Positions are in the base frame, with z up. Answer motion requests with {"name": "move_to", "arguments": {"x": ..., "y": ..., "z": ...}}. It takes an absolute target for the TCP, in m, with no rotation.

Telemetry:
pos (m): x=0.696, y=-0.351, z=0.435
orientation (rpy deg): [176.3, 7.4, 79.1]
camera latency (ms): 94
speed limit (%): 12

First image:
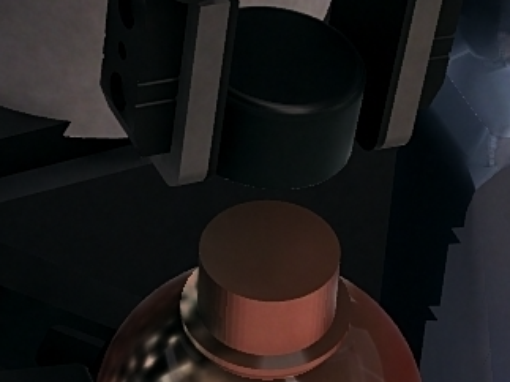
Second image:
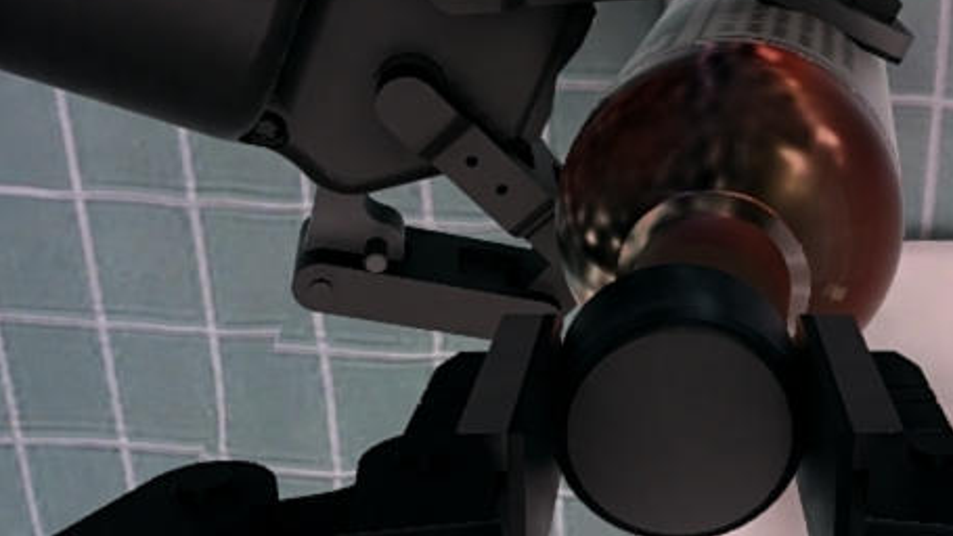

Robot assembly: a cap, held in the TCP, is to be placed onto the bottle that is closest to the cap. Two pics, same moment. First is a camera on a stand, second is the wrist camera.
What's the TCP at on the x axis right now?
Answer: 0.696

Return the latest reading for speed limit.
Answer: 12%

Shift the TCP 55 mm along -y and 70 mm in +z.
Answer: {"name": "move_to", "arguments": {"x": 0.696, "y": -0.406, "z": 0.505}}

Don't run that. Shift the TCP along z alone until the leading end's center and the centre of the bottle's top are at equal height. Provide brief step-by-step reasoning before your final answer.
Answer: Now at x=0.696, y=-0.351, z=0.435
Move by x=0.000, y=0.000, z=-0.025
x: 0.696 + 0.000 = 0.696
y: -0.351 + 0.000 = -0.351
z: 0.435 - 0.025 = 0.410
So: {"name": "move_to", "arguments": {"x": 0.696, "y": -0.351, "z": 0.410}}
